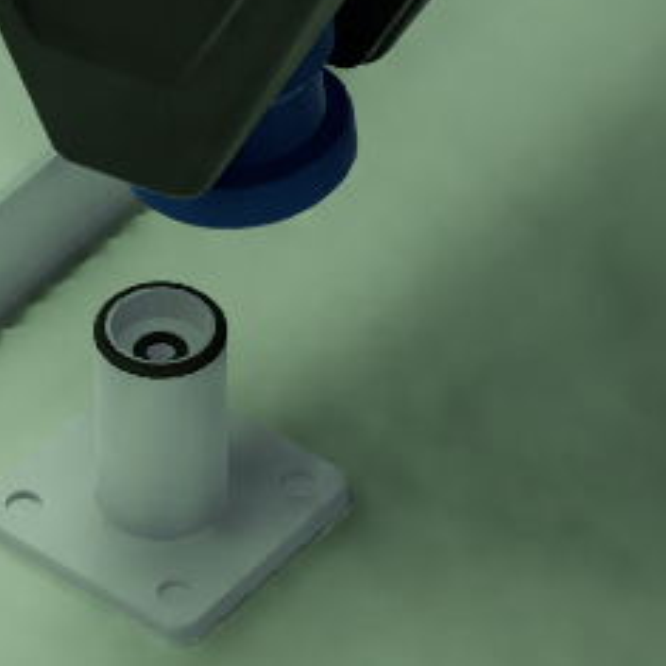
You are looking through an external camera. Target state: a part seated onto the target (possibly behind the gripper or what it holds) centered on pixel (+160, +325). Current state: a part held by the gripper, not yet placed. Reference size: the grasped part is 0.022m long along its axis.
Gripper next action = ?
Tilt the part's upper end 5° right and 5° to the near side, pivoting on its leading end. Move the part 5.1 mm left and 5.8 mm to the near side. Then push it straight on.
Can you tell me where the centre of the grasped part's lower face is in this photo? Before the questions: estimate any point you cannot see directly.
(240, 158)
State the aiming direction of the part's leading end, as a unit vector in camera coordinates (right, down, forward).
[0.11, 0.76, 0.64]
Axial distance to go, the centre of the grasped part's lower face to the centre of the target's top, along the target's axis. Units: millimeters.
8.8 mm
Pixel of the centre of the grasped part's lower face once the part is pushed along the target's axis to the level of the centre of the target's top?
(240, 259)
